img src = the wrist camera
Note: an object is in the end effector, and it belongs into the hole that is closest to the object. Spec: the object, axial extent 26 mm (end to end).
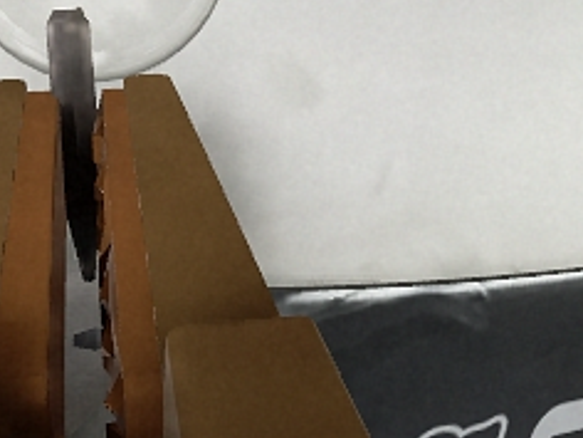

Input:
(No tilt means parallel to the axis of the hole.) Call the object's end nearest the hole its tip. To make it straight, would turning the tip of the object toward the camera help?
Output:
Yes
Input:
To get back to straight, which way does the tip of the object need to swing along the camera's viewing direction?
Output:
Toward the camera
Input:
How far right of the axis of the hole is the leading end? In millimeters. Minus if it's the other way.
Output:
0.0
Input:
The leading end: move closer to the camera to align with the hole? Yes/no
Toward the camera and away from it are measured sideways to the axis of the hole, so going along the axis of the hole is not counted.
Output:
no
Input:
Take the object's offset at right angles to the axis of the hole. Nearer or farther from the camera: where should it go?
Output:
farther
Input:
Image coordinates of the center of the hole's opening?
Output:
(95,338)
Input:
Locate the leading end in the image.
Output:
(89,278)
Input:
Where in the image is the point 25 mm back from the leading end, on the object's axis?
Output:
(68,22)
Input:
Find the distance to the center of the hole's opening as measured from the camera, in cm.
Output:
7.8 cm
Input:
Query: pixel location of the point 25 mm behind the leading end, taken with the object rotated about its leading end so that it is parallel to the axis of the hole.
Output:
(65,21)
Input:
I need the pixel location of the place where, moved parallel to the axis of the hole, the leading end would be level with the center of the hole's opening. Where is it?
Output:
(97,362)
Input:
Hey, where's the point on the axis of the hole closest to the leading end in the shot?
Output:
(87,260)
